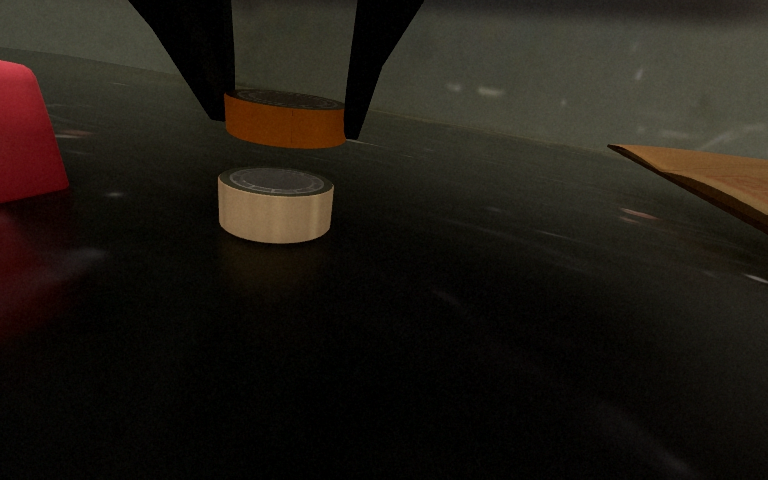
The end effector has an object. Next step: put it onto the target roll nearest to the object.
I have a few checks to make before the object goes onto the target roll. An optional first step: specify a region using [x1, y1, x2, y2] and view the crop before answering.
[170, 40, 390, 260]
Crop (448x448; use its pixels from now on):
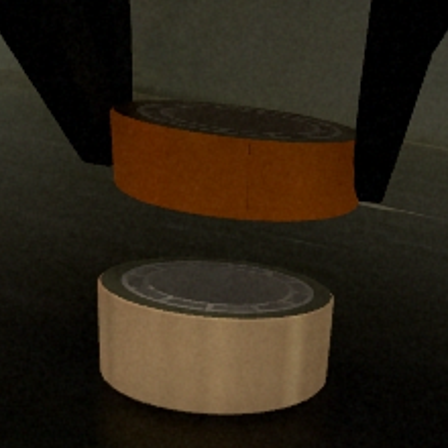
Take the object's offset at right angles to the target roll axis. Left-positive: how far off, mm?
-3.0 mm
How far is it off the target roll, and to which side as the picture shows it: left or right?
3.0 mm to the right
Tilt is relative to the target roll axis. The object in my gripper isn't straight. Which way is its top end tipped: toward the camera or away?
Toward the camera.
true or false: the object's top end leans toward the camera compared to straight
true
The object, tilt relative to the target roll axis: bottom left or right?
right
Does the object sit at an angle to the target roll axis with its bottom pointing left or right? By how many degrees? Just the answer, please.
2° right
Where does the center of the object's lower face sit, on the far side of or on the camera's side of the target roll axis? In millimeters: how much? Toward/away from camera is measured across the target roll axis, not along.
2.6 mm to the far side
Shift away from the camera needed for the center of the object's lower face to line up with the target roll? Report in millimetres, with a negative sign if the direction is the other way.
-2.6
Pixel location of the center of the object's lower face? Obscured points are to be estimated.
[241, 190]
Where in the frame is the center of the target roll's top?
[221, 284]
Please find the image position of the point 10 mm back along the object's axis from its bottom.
[242, 133]
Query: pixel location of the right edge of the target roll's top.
[334, 293]
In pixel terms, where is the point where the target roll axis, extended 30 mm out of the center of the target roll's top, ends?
[227, 113]
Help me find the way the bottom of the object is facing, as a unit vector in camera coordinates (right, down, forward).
[-0.14, 0.88, 0.45]
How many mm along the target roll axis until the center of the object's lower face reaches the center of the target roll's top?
17.1 mm
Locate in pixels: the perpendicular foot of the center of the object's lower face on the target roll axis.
[224, 191]
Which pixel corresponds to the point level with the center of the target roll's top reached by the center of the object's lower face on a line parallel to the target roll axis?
[237, 282]
